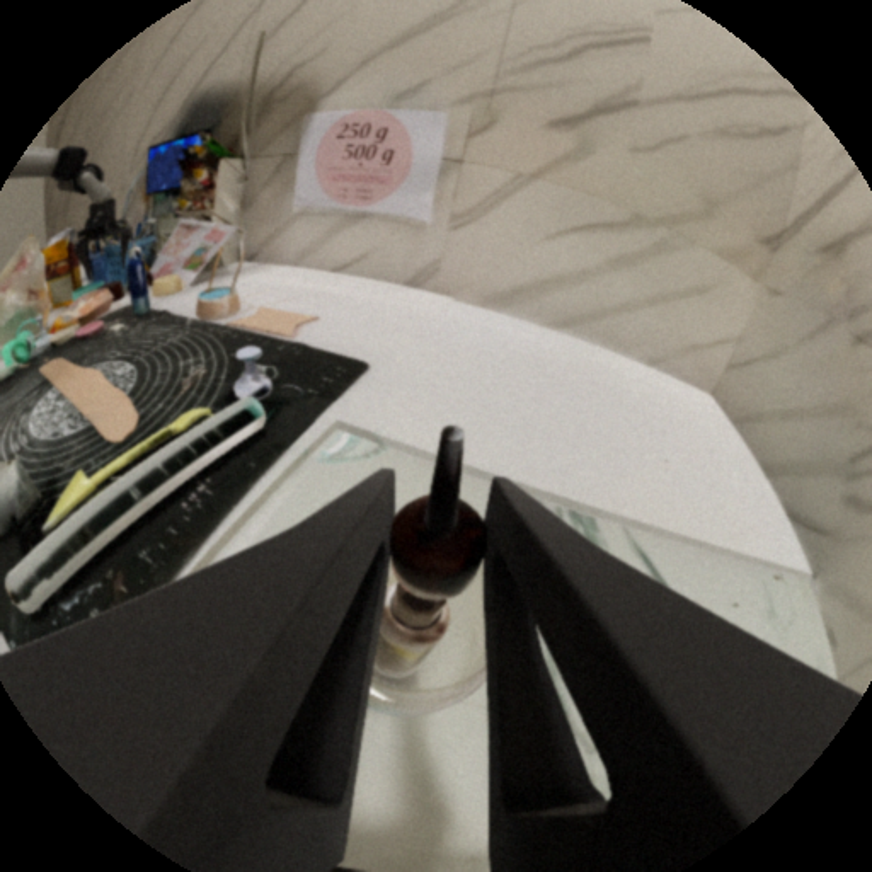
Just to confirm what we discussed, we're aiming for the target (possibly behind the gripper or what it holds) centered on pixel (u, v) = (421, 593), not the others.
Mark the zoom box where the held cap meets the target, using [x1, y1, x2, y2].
[300, 330, 660, 690]
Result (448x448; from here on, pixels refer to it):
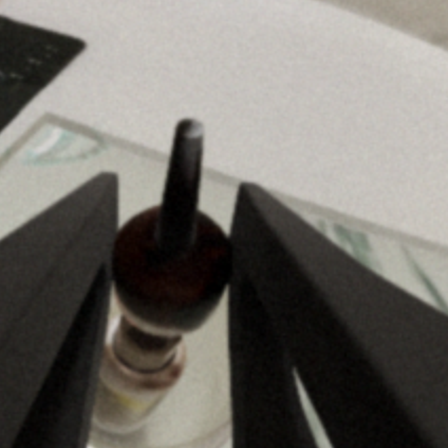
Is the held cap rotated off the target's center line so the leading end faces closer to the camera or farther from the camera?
Farther
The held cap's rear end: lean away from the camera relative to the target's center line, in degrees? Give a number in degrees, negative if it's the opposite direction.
-7
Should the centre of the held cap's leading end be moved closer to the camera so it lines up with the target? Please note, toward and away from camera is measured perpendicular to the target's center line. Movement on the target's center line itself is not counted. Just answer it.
No
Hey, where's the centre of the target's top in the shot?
[151, 327]
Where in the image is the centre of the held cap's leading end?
[167, 289]
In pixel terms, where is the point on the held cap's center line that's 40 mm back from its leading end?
[188, 141]
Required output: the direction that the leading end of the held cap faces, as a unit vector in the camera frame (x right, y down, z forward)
[-0.06, 0.72, 0.69]
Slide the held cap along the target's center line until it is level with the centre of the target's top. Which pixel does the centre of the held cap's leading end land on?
[148, 339]
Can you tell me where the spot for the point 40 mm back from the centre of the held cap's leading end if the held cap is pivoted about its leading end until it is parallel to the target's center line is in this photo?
[224, 126]
